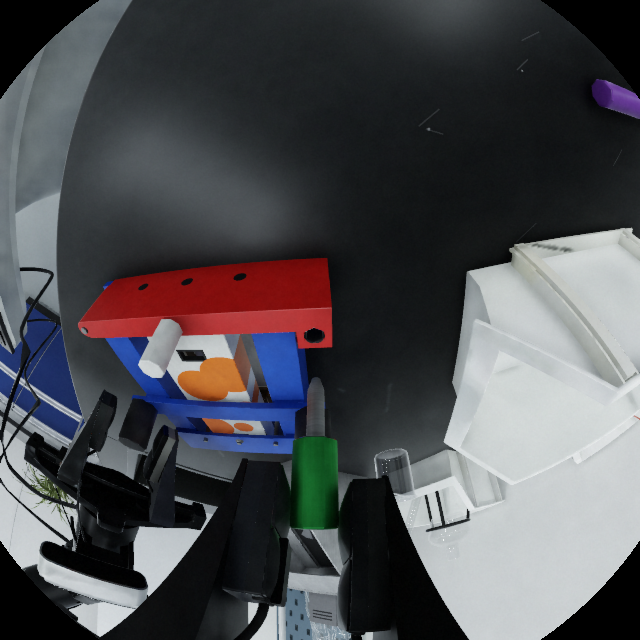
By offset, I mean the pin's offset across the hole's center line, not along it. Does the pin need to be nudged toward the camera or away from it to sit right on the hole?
Away from it
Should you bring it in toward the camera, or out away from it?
Out away from it
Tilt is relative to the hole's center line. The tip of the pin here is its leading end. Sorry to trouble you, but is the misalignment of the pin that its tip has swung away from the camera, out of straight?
No
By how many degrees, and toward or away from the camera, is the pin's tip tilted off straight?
6.1 degrees, toward the camera.
